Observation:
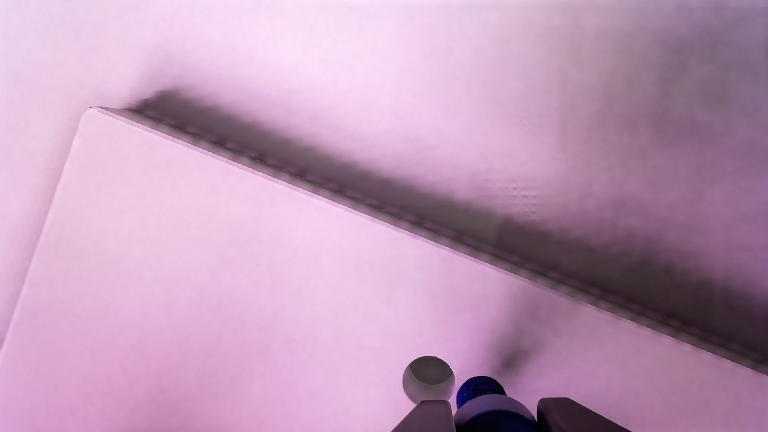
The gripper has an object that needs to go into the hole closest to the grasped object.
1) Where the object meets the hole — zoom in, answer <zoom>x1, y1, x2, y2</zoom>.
<zoom>290, 142, 580, 432</zoom>
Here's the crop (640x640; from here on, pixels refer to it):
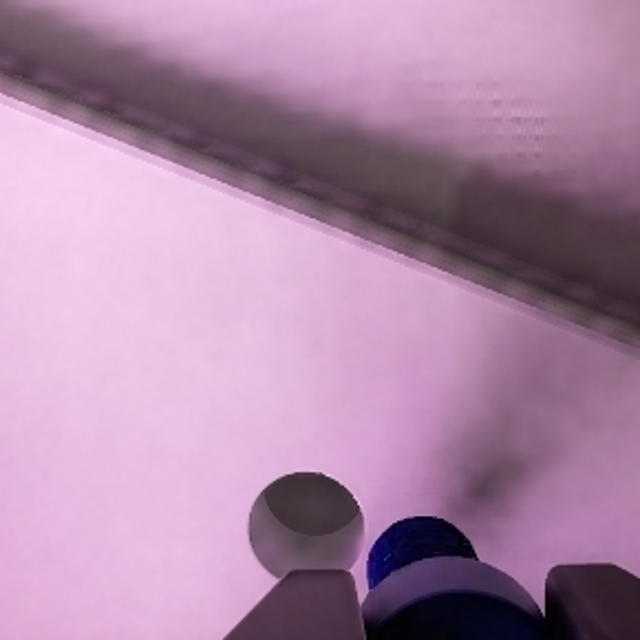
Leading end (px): (421, 569)
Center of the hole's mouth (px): (306, 529)
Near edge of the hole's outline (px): (309, 472)
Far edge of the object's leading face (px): (418, 624)
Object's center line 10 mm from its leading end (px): (432, 607)
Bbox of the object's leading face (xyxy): [366, 513, 477, 624]
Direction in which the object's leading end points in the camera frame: [0.05, -0.03, 1.00]
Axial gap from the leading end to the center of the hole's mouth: 7 mm
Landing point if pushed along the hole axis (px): (420, 543)
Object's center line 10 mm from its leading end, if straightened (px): (424, 612)
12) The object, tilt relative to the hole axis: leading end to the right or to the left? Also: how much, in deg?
3 degrees left
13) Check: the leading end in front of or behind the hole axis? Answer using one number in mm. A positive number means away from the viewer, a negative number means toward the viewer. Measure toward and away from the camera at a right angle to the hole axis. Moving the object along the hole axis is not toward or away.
0
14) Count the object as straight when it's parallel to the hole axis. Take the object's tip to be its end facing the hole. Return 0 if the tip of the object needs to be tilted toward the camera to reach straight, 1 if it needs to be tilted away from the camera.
0
